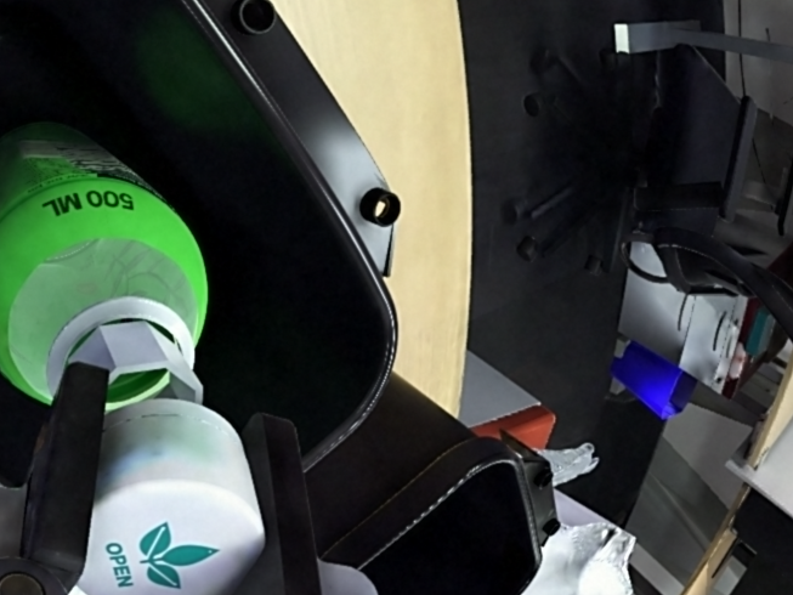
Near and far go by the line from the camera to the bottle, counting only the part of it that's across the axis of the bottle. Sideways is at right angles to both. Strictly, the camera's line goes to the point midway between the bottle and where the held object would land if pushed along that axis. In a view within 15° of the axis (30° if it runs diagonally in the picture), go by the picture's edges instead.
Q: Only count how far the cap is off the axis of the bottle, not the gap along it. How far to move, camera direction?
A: 2 mm toward the camera.

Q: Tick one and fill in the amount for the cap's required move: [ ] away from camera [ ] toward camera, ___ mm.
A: Toward camera, 2 mm

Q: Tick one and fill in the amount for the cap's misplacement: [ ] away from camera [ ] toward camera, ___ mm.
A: Away from camera, 2 mm

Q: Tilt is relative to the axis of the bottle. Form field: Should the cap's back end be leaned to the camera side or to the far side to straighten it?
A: The back end should be leaned 4.5° to the far side.

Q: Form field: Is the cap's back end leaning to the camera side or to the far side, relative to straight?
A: The back end leans 4.5° to the camera side.

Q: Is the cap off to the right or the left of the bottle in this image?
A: The left

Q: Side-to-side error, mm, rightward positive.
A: -1 mm

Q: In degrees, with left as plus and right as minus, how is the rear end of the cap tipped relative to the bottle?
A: +11.1°
